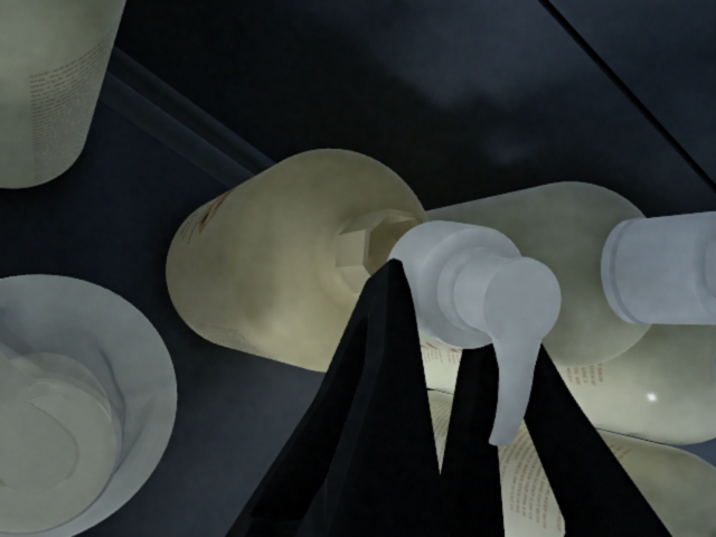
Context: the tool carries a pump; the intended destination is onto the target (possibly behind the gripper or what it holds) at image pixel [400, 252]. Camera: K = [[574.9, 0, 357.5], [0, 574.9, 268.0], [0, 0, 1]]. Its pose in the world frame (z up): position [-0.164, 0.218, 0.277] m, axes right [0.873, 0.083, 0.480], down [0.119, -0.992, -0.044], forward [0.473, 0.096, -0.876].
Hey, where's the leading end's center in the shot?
(437, 276)
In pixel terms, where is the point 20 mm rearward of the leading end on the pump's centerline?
(474, 288)
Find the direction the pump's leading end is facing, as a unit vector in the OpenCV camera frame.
[-0.30, -0.12, 0.95]
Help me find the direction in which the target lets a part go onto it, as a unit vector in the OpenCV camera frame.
[-0.48, 0.04, 0.88]
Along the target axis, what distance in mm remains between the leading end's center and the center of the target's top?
6.6 mm
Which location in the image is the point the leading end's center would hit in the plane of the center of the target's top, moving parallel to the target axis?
(422, 277)
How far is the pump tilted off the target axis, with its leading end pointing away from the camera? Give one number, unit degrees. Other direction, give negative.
+12
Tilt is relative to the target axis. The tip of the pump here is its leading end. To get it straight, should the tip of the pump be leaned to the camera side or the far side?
Lean it 12° to the camera side.
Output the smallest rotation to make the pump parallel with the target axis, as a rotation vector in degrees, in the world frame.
[-11, 10, 0]
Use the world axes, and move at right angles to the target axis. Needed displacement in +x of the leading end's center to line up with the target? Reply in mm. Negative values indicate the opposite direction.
-7.7
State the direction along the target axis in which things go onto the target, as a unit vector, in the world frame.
[0.00, 0.00, -1.00]
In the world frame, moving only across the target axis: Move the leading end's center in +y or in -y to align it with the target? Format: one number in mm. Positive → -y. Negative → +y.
-5.9
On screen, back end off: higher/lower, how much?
Lower, 8°
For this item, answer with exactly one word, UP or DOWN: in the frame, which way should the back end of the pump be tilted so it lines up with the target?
UP
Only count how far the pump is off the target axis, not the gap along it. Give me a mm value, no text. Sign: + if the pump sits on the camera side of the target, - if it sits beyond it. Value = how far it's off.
-6.4
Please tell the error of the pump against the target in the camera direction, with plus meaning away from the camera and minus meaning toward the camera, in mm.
+6.4 mm
